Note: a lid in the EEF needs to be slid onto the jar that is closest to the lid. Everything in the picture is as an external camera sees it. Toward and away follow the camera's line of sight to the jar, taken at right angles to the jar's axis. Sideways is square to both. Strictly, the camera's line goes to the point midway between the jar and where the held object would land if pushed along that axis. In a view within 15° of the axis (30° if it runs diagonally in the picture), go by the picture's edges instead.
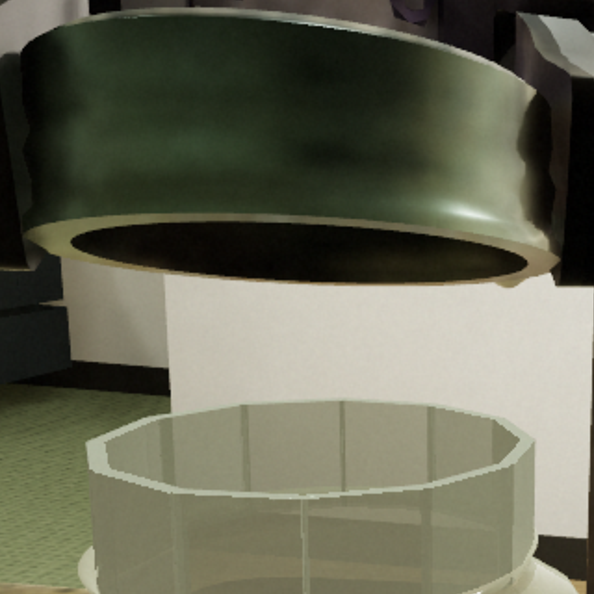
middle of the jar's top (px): (326, 440)
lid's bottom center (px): (319, 259)
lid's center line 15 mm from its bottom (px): (315, 100)
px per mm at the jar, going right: 11.4
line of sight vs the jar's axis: 76°
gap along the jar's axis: 17.8 mm
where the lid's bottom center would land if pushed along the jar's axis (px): (324, 441)
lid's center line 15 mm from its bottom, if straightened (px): (315, 95)
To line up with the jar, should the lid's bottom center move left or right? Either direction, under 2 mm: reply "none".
none
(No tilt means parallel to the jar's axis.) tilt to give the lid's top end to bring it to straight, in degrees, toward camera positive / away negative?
+14°
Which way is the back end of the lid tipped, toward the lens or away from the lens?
Away from the lens
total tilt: 14°
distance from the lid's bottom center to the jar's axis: 0.3 mm
